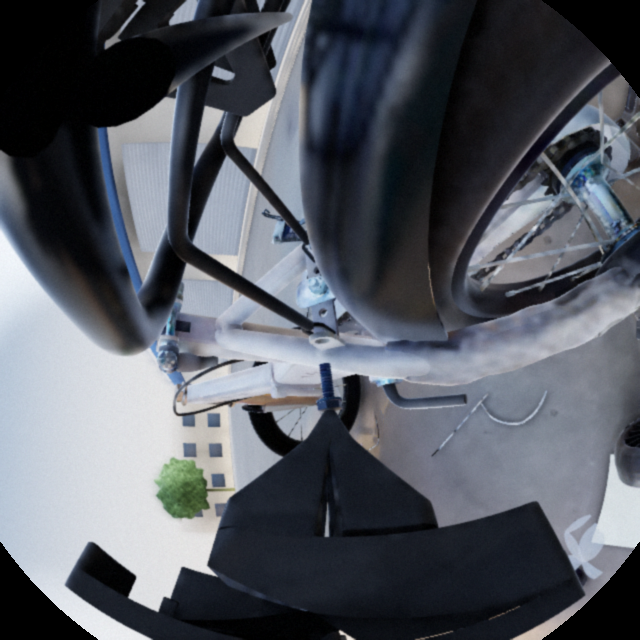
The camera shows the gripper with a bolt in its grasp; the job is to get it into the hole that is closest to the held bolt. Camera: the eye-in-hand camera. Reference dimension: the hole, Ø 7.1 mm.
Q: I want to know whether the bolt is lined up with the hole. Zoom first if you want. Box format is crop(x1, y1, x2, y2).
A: crop(270, 320, 370, 420)
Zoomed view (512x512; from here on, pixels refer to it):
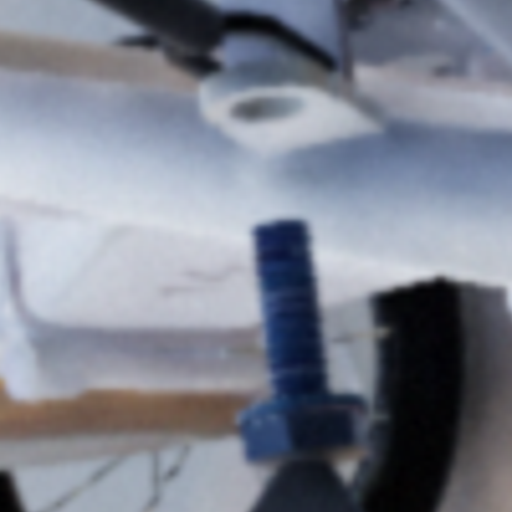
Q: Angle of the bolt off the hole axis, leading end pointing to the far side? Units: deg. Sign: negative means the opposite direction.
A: +5
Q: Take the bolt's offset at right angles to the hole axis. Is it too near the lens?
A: No
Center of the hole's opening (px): (267,108)
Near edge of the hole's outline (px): (266,95)
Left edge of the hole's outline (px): (229,112)
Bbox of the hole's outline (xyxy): [229, 95, 306, 121]
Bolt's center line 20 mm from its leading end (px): (306,440)
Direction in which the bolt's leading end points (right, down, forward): [-0.11, -0.87, 0.48]
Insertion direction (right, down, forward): [-0.10, -0.91, 0.40]
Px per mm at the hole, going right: 10.7
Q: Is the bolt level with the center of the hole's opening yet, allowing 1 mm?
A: No
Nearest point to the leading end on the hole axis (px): (279,221)
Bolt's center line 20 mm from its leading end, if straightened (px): (302,443)
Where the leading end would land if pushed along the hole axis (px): (268,119)
